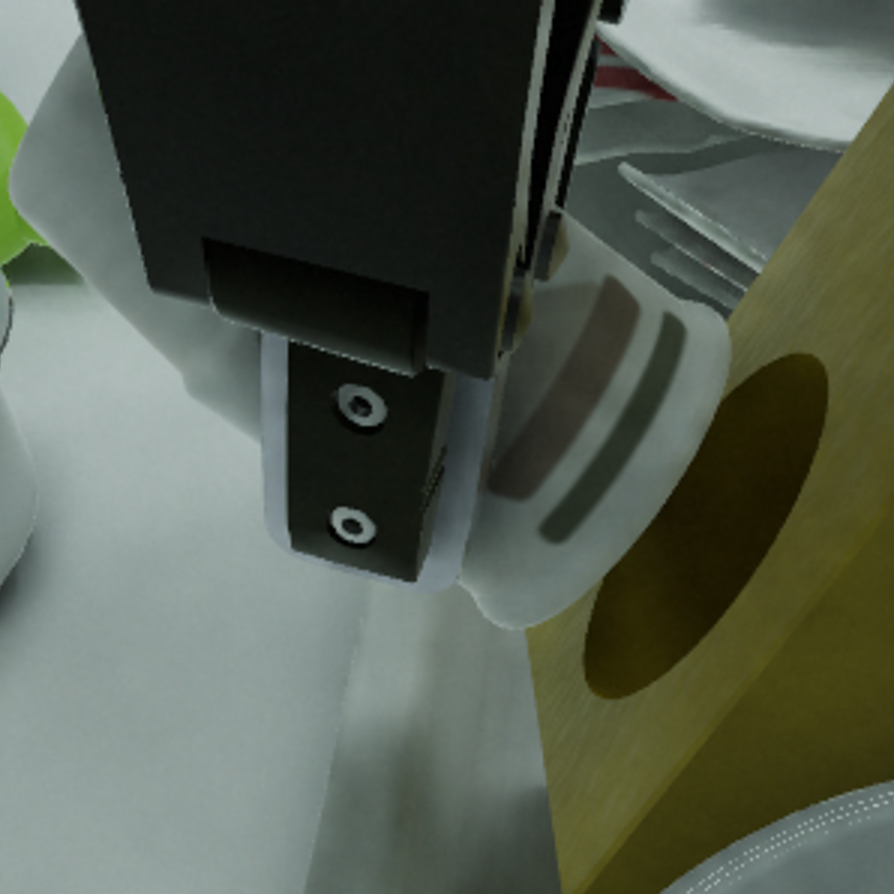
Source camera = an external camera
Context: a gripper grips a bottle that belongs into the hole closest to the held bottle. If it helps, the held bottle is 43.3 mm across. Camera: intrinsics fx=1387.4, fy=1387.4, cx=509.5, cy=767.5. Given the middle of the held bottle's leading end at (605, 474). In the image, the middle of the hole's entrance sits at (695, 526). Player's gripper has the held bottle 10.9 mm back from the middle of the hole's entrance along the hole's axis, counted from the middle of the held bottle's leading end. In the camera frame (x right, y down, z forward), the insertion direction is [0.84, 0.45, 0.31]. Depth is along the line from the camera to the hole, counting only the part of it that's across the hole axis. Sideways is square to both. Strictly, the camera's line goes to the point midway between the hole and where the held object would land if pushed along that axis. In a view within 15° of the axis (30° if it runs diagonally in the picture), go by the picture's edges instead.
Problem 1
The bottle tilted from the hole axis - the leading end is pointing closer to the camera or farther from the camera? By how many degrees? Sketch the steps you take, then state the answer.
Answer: If it were straight, the bottle would be seen about 75° from end-on
It's seen about 71° from end-on
Its back end leans 75 - 71 = 4° closer to the camera, so its leading end points farther from the camera
Answer: Farther, 4 degrees
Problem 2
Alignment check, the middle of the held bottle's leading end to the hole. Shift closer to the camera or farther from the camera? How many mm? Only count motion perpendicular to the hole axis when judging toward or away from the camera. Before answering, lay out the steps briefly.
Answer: Leading end at (605, 474), hole at (695, 526)
Gap along the axis ≈ 10.9 mm
Pushed straight in, it lands at (679, 521)
Its miss has a component of 15.9 px farther from the camera
Scale that way ≈ 2.79 px/mm
Offset = 15.9 / 2.79 = 5.7 mm
Answer: Closer, 5.7 mm
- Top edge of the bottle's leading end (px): (717, 315)
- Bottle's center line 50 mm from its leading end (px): (236, 202)
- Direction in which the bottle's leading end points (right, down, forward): [0.79, 0.48, 0.37]
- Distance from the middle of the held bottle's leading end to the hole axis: 5.7 mm
